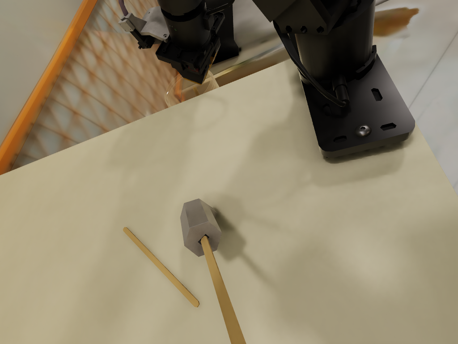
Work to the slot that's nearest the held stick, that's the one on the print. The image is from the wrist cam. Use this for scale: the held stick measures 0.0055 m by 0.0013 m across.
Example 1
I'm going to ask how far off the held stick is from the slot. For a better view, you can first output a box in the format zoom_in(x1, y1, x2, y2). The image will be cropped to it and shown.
zoom_in(170, 180, 270, 280)
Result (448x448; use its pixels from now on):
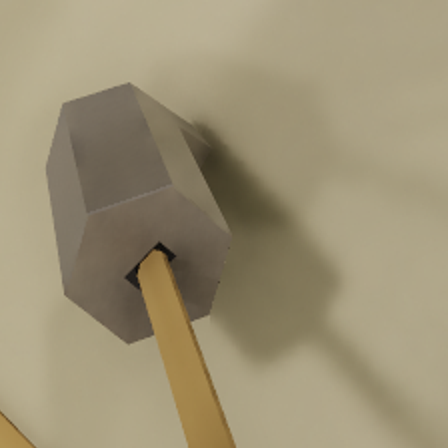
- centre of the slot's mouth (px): (150, 266)
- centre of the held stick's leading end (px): (149, 259)
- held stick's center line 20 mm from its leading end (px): (170, 322)
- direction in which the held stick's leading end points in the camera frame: [-0.26, -0.20, 0.94]
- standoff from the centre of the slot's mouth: 1 mm
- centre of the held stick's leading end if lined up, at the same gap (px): (151, 270)
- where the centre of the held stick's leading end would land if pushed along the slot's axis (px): (148, 255)
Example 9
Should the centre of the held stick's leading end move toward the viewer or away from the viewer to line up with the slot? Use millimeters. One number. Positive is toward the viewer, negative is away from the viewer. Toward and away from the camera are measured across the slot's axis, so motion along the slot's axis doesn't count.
-2
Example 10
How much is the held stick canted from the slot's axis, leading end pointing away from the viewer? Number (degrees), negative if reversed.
0
